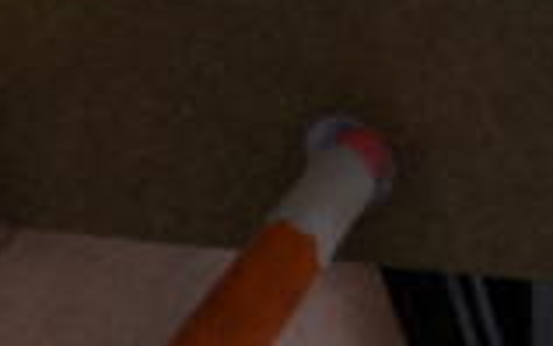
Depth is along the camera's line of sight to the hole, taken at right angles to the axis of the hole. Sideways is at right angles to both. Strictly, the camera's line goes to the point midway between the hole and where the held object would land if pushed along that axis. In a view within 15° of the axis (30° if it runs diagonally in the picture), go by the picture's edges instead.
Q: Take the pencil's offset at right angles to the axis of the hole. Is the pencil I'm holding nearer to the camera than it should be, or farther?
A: It's nearer than it should be.
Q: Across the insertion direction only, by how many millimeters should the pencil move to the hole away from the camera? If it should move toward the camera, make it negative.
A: +6.2 mm
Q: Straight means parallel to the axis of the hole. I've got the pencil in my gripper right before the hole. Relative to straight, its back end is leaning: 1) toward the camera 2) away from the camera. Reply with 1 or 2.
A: 1
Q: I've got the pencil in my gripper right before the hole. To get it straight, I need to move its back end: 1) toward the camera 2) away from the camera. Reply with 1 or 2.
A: 2
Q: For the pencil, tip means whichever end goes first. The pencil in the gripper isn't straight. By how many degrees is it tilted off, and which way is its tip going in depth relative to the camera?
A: 2.7°, tip away from the camera
